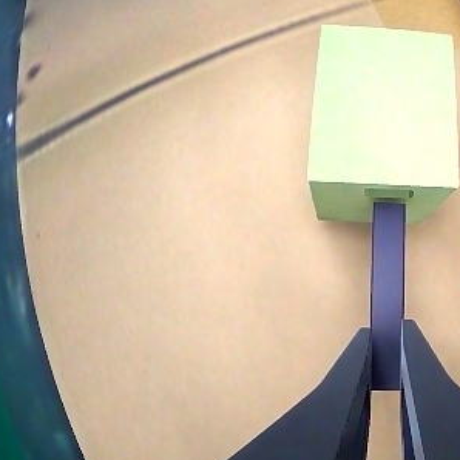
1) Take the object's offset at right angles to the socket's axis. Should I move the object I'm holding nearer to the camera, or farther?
I should move it nearer.
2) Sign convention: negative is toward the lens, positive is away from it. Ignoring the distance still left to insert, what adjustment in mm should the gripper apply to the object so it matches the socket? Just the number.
-5
